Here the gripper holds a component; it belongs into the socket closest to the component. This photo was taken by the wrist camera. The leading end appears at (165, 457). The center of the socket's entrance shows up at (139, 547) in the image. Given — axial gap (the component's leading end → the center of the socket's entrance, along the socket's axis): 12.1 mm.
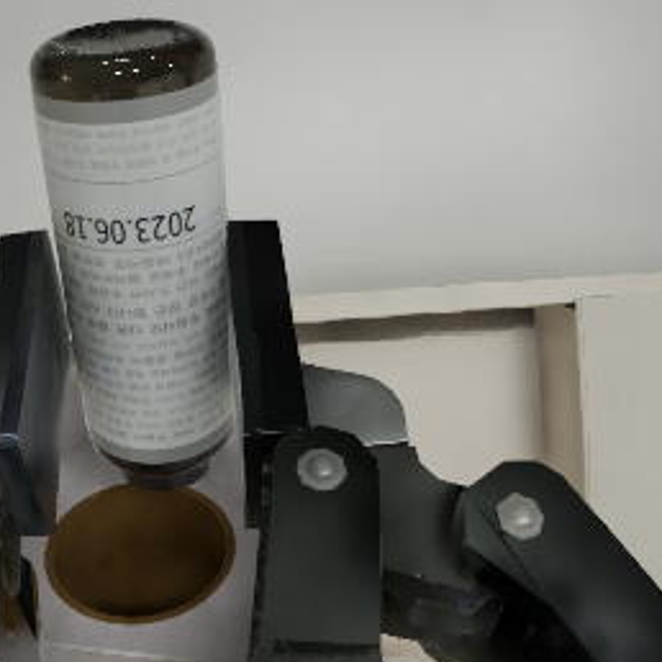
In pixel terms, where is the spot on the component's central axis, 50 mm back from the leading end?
(134, 174)

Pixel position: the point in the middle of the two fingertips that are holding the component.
(148, 275)

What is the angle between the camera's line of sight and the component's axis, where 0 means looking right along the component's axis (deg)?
48 degrees

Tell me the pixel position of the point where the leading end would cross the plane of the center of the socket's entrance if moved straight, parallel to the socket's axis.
(171, 507)

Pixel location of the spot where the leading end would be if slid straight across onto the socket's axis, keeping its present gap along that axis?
(130, 497)

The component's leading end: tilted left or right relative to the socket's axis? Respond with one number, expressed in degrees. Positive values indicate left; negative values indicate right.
1

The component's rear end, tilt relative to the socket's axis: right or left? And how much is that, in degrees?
Right, 1 degree

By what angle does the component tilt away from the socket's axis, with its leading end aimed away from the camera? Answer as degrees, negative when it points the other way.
0

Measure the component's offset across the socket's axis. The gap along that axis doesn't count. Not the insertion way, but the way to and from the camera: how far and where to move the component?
8.2 mm closer to the camera

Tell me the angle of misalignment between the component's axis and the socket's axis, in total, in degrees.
1 degree

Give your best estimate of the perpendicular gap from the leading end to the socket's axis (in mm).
10.4 mm
